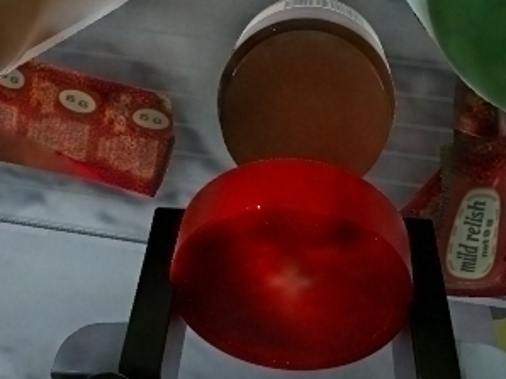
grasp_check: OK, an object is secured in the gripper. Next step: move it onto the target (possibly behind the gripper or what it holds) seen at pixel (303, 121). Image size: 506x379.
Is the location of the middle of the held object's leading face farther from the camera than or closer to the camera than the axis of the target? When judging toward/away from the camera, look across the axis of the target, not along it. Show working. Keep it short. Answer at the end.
Leading end at [292, 247], target at [303, 121]
Gap along the axis ≈ 34.2 mm
Pushed straight on, it lands at [299, 176]
Its miss has a component of 55.3 px farther from the camera
Scale that way ≈ 3.91 px/mm
Offset = 55.3 / 3.91 = 14.1 mm
So: farther
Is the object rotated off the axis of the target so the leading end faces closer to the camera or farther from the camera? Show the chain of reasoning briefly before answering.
If it were straight, the object would be seen about 29° from end-on
It's seen about 45° from end-on
Its tail end leans 45 - 29 = 16° farther from the camera, so its leading end points closer to the camera
So: closer
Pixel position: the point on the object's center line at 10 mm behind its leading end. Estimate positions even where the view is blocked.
[289, 286]
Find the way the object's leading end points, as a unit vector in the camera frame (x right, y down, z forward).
[0.11, -0.57, 0.81]
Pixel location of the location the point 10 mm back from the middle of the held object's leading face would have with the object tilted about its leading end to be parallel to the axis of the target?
[290, 274]
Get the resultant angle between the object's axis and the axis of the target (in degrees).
16 degrees
